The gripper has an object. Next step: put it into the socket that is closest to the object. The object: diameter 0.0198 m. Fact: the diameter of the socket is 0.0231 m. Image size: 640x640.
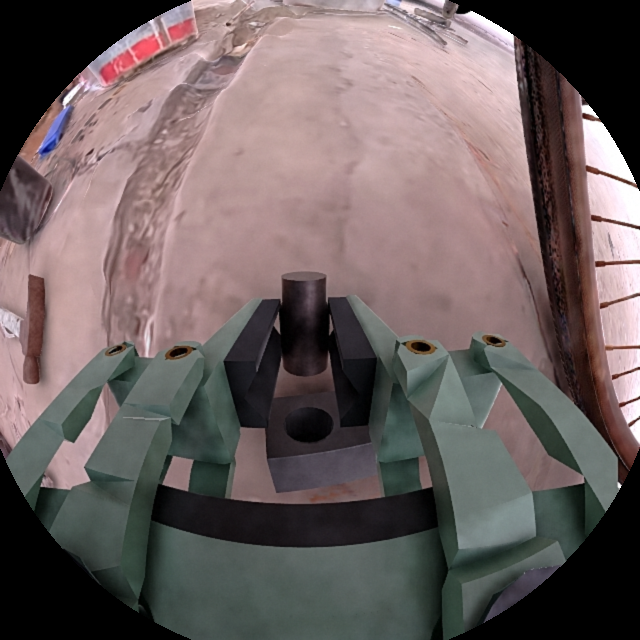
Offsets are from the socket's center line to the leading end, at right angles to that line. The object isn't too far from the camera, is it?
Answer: Yes, it is.
